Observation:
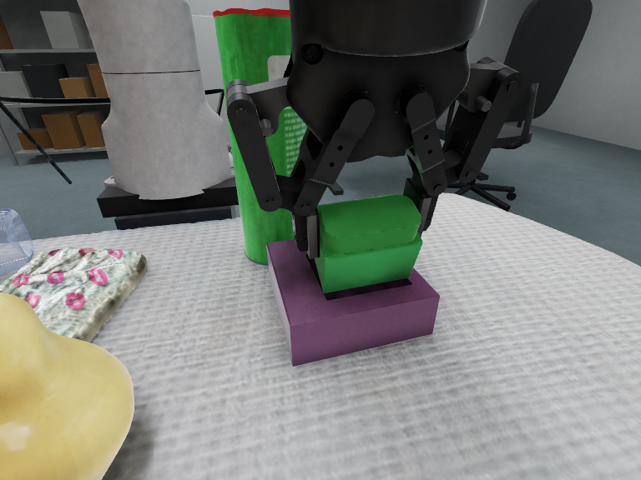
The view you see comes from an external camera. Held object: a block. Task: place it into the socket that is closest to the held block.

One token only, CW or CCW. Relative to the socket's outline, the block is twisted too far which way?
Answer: CW
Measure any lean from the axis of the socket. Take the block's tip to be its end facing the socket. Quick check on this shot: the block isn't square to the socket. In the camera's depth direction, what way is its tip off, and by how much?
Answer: Away from the camera, 21°
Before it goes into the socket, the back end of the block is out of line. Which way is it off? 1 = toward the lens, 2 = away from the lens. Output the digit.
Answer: 1
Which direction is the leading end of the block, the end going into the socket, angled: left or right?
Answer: left
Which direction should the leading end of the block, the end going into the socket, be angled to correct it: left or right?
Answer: right
